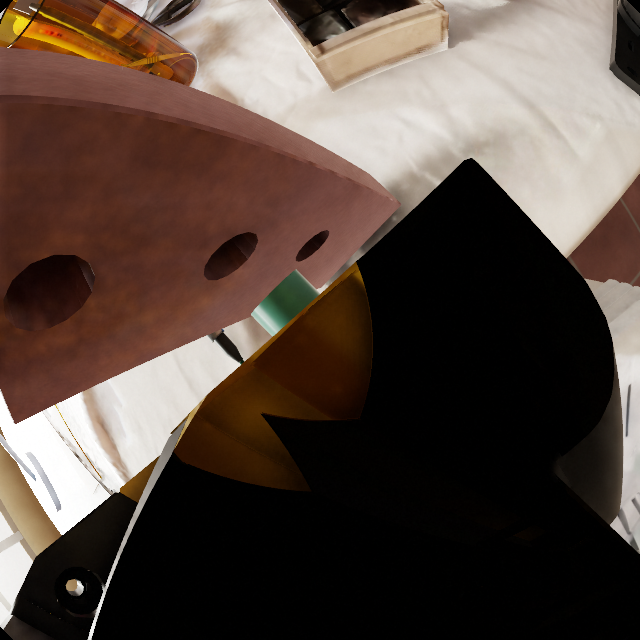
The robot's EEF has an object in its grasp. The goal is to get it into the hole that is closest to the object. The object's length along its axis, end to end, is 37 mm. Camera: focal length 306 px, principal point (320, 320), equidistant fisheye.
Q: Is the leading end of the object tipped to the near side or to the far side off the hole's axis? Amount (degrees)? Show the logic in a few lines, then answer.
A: If it were straight, the object would be seen about 75° from end-on
It's seen about 85° from end-on
Its rear end leans 85 - 75 = 10° to the far side, so its leading end points to the near side
Answer: near side, 10°
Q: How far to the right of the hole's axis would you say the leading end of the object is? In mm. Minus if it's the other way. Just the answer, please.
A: 2.3
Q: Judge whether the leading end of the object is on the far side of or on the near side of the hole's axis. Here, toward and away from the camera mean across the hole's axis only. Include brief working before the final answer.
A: Leading end at (272, 291), hole at (231, 257)
Gap along the axis ≈ 14.9 mm
Pushed straight in, it lands at (235, 248)
Its miss has a component of 4.2 px to the near side
Scale that way ≈ 1.68 px/mm
Offset = 4.2 / 1.68 = 2.5 mm
Answer: near side
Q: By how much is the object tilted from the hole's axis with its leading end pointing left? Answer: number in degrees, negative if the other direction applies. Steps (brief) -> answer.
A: Leading end at (272, 291)
10 mm back along its center line: (302, 321)
If it were straight, that would be at (299, 323)
The difference has a component of 3.0 px right
At about 4.28 px/mm, that's 3.0 / 4.28 = 0.7 mm
Its rear end leans asin(0.7 / 10) = 4° that way, so its leading end points left
Answer: 4
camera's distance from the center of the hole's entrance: 8.0 cm
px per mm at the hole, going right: 3.9
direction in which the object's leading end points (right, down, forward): [-0.70, -0.71, -0.09]
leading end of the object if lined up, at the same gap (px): (267, 299)
